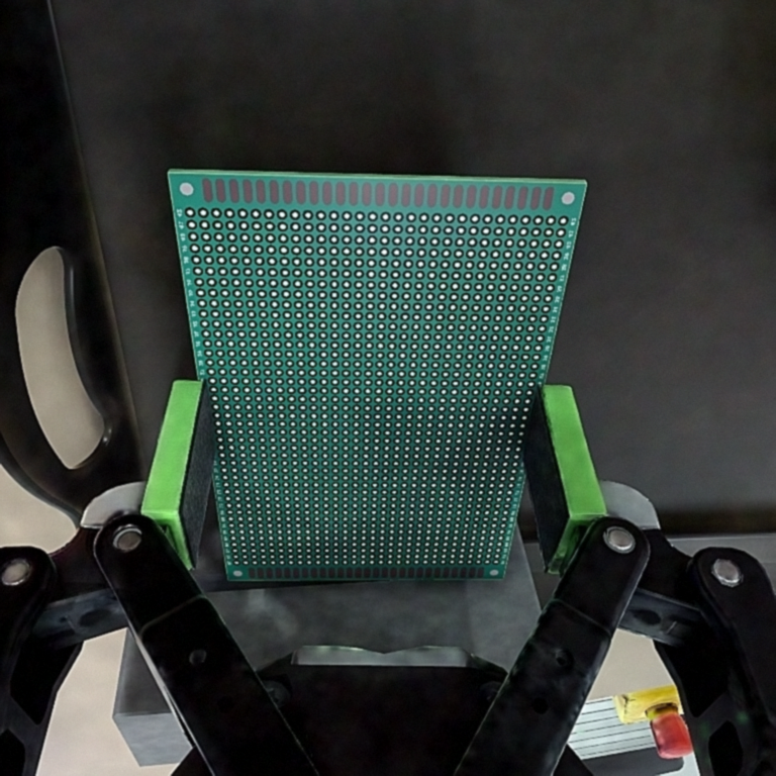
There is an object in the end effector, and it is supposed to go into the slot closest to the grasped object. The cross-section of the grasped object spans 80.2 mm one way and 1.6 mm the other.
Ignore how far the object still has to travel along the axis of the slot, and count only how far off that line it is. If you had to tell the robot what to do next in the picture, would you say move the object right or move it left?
I'd say move it left.
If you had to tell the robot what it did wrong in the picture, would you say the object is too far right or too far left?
I'd say it's too far right.
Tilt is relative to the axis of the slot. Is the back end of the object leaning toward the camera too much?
No
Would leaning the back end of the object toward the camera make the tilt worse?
No
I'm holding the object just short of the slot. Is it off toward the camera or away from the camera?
It's off toward the camera.
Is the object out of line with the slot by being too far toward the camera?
Yes
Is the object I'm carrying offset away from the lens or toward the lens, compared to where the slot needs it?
It's offset toward the lens.
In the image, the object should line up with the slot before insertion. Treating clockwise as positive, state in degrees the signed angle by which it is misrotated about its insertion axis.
+4.1°
